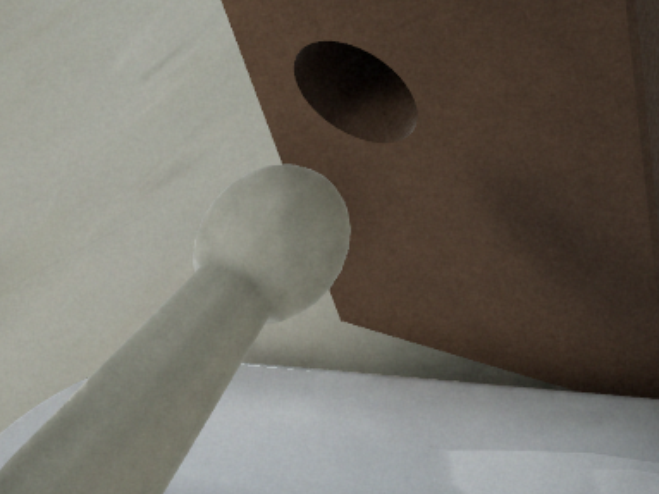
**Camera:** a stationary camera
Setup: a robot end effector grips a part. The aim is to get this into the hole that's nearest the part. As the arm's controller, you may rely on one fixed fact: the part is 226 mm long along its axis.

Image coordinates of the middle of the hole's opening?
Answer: [354, 93]
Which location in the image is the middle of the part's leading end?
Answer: [318, 184]
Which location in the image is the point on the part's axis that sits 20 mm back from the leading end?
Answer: [216, 316]
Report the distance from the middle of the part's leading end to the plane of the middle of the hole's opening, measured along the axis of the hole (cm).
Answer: 1.49
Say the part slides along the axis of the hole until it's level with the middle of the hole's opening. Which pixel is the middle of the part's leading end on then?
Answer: [383, 91]
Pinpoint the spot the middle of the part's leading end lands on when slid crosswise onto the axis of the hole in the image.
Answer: [289, 185]
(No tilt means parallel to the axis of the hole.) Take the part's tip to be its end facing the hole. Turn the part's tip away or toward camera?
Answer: toward
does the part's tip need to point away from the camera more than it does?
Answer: no
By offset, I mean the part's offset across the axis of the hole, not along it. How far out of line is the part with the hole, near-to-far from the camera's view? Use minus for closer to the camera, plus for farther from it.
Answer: -3.6 mm
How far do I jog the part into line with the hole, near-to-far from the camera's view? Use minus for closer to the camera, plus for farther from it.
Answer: +3.6 mm
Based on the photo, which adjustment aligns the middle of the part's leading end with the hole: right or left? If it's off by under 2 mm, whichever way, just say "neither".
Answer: Left
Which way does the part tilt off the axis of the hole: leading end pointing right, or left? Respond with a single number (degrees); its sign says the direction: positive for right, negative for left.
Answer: +2
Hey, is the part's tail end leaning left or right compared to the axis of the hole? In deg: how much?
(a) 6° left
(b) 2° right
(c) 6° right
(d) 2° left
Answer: d
